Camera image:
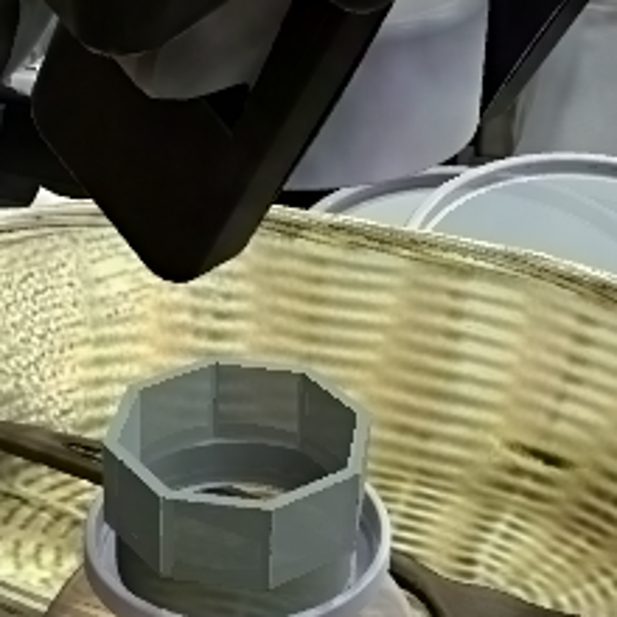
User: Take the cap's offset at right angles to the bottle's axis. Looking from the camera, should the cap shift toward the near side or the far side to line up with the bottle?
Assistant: Far side
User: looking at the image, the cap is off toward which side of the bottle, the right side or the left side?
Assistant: the right side
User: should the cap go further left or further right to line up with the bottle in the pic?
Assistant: further left
